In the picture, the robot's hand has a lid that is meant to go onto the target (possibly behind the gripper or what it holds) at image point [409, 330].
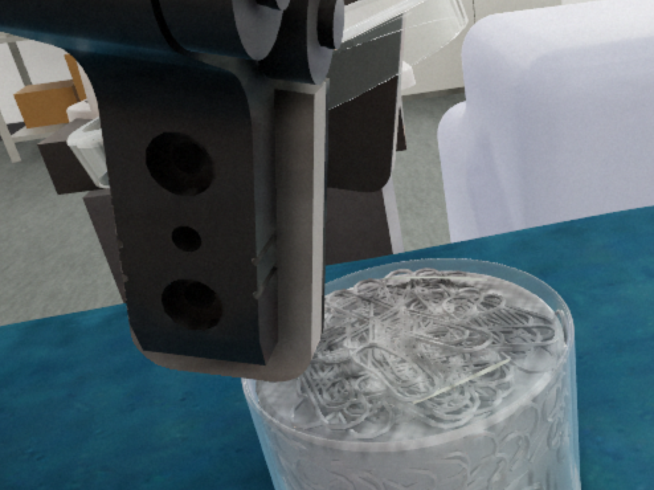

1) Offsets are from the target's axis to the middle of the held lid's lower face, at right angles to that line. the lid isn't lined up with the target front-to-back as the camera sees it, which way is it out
back, away from the camera
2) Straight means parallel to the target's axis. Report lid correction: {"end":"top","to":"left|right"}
{"end":"top","to":"right"}
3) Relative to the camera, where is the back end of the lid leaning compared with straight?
Away from the camera
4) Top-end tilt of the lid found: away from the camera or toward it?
The top end is tilted 4° away from the camera.
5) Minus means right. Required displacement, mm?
-11.8 mm
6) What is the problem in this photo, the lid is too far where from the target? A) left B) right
A
